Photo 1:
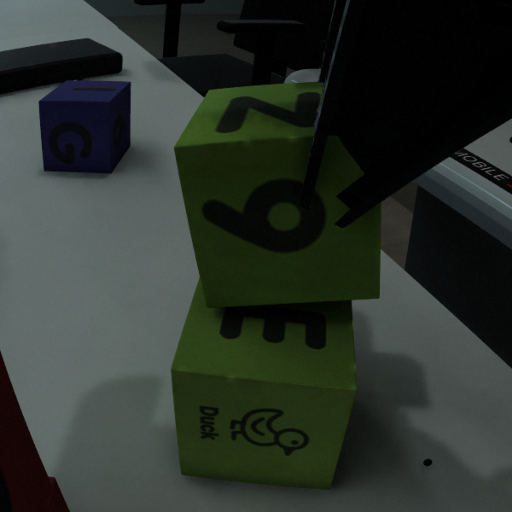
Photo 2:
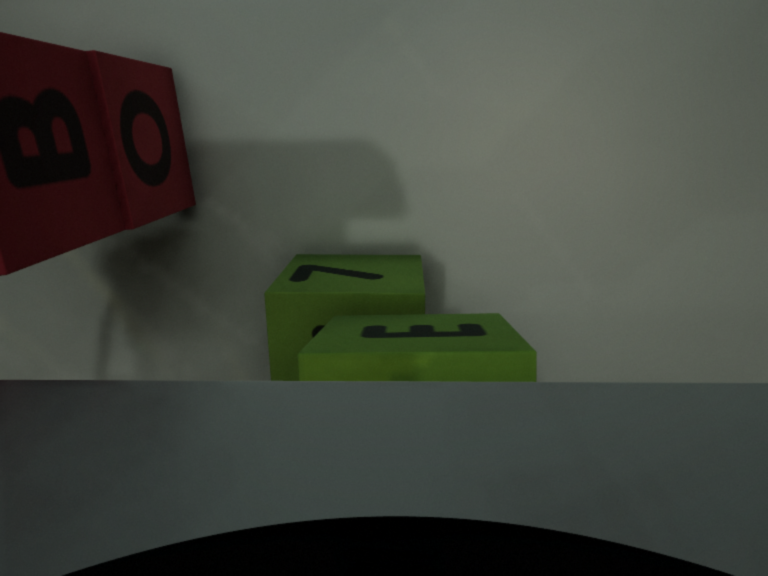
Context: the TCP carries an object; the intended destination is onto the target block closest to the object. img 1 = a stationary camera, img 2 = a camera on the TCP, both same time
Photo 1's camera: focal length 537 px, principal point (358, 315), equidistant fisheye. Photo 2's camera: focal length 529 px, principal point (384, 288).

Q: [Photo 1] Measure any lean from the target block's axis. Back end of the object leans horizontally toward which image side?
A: Left
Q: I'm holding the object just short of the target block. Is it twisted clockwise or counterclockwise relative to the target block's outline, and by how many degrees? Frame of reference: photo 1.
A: Counterclockwise, 2 degrees.
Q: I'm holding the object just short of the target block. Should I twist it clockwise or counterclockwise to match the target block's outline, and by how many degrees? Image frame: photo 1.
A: Clockwise, 2 degrees.
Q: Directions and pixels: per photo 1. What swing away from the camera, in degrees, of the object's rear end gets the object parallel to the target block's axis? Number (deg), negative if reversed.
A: 1
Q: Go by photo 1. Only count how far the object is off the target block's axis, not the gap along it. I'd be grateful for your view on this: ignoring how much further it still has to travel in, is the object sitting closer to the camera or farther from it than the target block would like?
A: farther
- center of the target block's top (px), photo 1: (270, 319)
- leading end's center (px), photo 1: (294, 255)
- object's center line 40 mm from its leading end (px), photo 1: (283, 137)
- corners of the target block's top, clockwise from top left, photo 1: (203, 263), (351, 281), (356, 390), (168, 368)
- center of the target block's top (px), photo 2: (346, 366)
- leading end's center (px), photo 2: (417, 394)
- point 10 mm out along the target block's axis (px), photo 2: (342, 381)
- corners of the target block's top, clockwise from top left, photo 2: (263, 290), (427, 293), (422, 436), (273, 432)
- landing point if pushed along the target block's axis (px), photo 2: (417, 381)
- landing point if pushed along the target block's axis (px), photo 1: (291, 277)
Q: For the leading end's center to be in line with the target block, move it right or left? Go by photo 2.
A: left
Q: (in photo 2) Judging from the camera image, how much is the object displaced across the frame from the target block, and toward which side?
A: 22.8 mm toward the right
